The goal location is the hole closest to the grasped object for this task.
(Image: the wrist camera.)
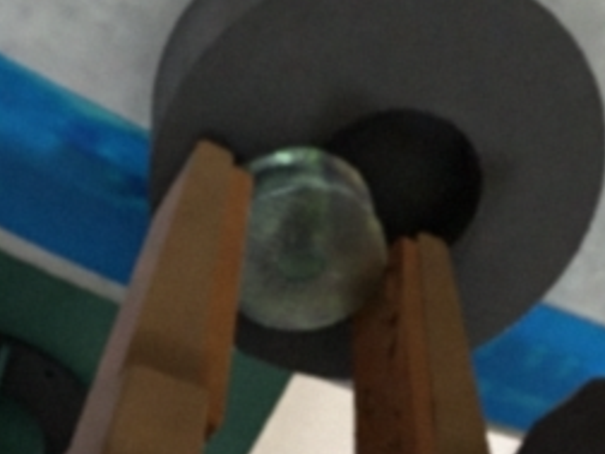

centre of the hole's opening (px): (392, 195)
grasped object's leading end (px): (293, 217)
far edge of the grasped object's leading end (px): (320, 278)
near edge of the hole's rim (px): (362, 115)
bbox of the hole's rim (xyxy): [299, 107, 482, 276]
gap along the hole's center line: 1.5 mm
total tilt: 4 deg
